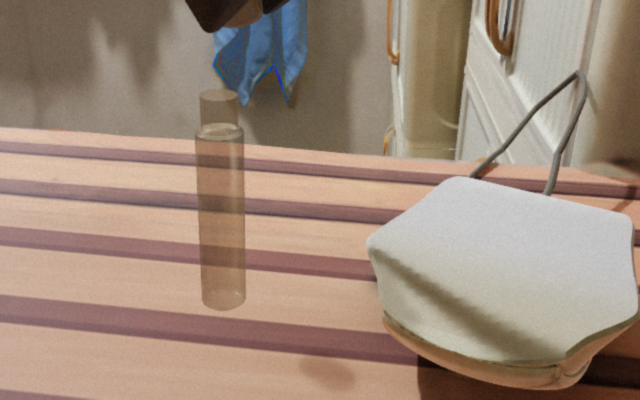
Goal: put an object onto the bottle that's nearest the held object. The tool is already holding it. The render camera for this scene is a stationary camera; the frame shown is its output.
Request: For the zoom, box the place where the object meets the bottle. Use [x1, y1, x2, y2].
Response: [130, 0, 310, 180]
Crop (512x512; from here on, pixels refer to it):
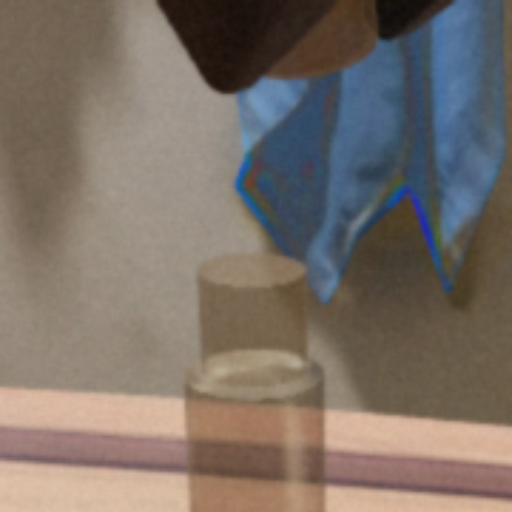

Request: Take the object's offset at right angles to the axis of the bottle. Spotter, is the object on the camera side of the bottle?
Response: Yes

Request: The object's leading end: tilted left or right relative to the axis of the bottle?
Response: right

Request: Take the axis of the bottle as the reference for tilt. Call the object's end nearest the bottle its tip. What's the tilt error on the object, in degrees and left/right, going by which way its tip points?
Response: 6° right

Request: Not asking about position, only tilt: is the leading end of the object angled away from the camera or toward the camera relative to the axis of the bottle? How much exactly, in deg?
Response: away, 13°

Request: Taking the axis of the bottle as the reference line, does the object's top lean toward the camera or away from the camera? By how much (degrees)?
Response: toward, 13°
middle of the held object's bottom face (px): [299, 43]
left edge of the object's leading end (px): [220, 50]
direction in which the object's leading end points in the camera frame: [0.04, 0.76, 0.65]
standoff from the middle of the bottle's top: 23.6 mm
